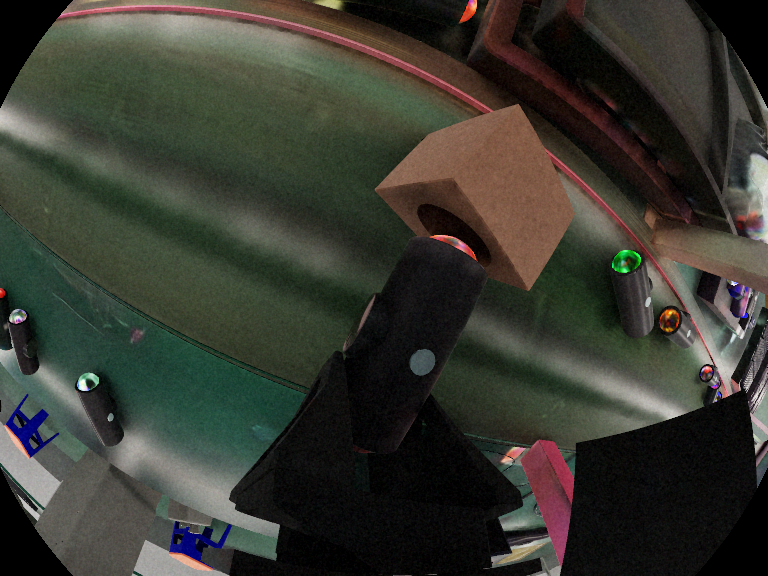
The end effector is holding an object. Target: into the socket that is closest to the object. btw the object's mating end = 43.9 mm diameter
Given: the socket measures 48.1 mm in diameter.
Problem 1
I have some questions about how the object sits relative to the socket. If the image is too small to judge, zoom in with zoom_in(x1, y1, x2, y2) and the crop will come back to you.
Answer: zoom_in(200, 60, 600, 460)
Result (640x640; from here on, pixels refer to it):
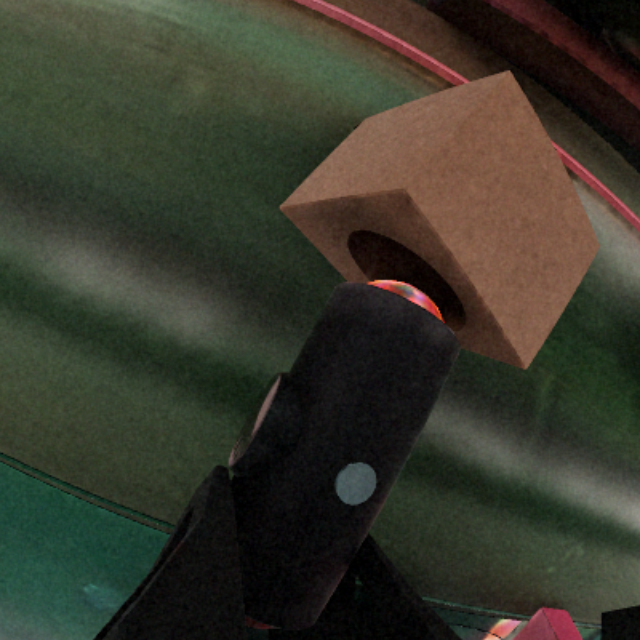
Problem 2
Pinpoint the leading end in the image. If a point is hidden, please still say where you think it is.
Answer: [411, 290]
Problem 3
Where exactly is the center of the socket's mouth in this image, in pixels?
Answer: [405, 283]
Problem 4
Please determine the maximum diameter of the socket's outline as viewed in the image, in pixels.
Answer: 147 px
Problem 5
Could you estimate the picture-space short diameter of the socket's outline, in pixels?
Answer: 52 px
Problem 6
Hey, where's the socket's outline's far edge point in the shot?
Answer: [391, 300]
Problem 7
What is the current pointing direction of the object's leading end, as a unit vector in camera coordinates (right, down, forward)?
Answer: [0.47, -0.88, 0.10]
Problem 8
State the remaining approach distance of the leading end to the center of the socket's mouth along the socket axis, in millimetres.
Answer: 2.2 mm
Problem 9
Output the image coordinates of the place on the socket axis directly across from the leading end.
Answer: [401, 287]
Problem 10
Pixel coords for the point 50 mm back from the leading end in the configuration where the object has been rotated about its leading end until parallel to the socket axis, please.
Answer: [311, 413]
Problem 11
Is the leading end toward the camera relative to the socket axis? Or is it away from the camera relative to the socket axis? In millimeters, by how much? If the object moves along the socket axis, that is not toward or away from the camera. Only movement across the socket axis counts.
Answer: Toward, 3.8 mm
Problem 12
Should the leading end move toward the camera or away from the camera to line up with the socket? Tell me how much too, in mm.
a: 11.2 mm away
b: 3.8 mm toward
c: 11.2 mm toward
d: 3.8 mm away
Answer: d
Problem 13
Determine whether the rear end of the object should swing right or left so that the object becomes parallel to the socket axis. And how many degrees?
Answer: Left, 12 deg
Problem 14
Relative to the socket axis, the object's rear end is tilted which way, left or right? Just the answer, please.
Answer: Right
